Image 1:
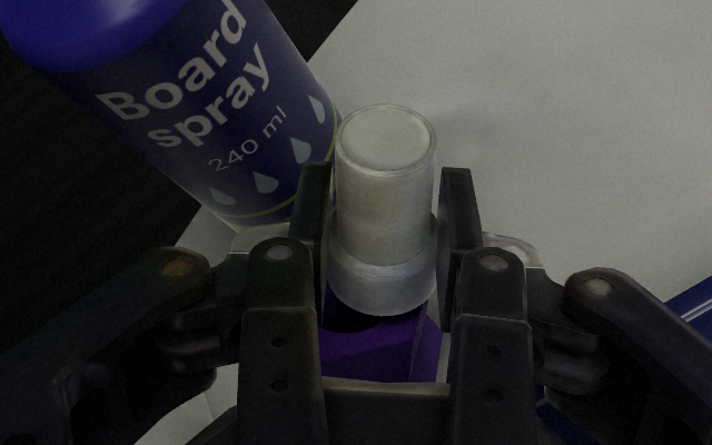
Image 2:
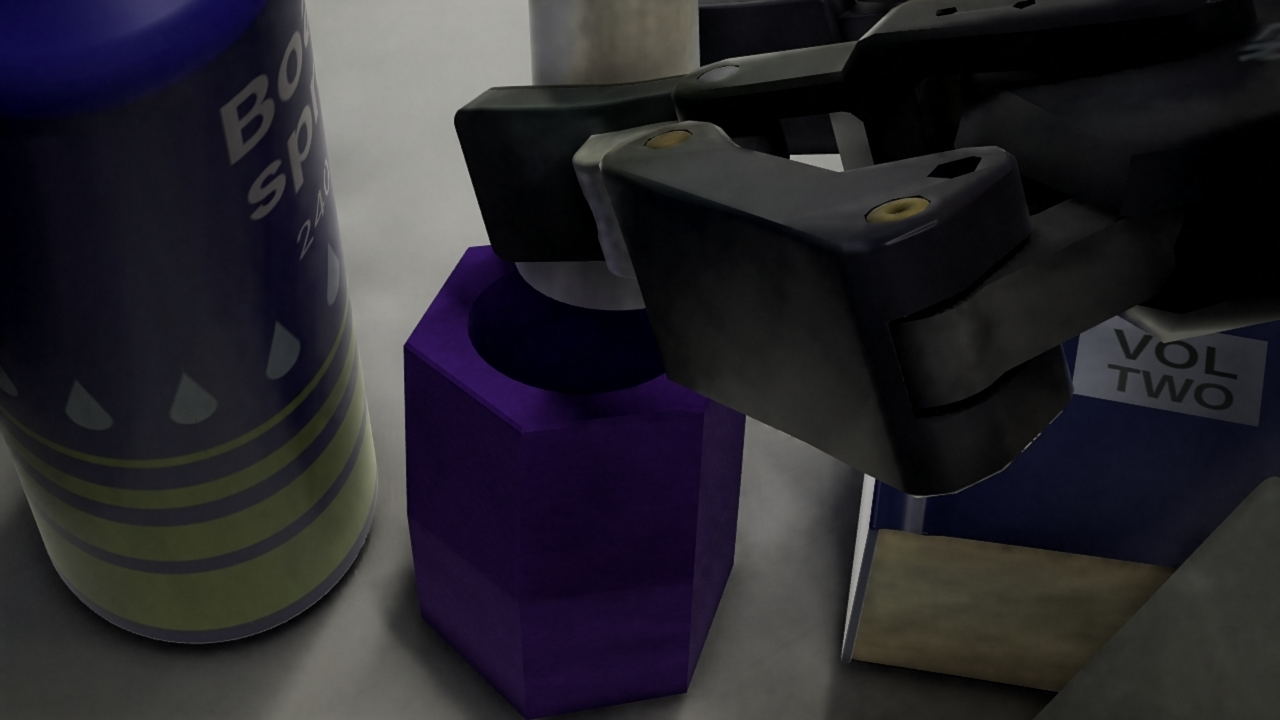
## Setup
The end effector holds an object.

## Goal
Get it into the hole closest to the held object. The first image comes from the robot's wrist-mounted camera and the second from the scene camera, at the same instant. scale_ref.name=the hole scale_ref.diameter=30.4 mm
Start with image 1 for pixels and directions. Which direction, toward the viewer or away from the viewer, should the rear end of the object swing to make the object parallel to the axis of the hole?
toward

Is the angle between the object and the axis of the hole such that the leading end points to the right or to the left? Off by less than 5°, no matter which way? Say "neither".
neither

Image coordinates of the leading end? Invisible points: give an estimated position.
(382, 269)

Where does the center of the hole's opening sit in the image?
(346, 281)

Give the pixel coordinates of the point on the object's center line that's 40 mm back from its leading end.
(385, 159)

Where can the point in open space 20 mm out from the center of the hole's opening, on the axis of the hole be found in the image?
(344, 238)

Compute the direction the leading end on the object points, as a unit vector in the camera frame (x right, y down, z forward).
[0.01, 0.63, 0.77]

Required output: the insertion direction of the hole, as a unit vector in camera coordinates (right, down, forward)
[0.01, 0.57, 0.82]

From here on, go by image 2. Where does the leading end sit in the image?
(621, 253)

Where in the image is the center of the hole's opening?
(581, 324)

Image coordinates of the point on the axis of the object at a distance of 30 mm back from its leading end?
(614, 54)

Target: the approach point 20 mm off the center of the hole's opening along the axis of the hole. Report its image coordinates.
(584, 199)

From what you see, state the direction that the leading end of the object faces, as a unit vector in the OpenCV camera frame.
[0.03, 0.82, 0.57]

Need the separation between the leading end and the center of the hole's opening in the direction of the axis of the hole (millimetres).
6.3 mm

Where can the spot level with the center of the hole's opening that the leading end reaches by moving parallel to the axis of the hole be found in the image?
(620, 291)

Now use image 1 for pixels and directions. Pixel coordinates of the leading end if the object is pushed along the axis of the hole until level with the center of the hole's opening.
(381, 281)

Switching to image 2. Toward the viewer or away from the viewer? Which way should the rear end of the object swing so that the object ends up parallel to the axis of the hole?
toward

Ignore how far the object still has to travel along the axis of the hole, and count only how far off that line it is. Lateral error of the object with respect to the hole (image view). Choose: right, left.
Right
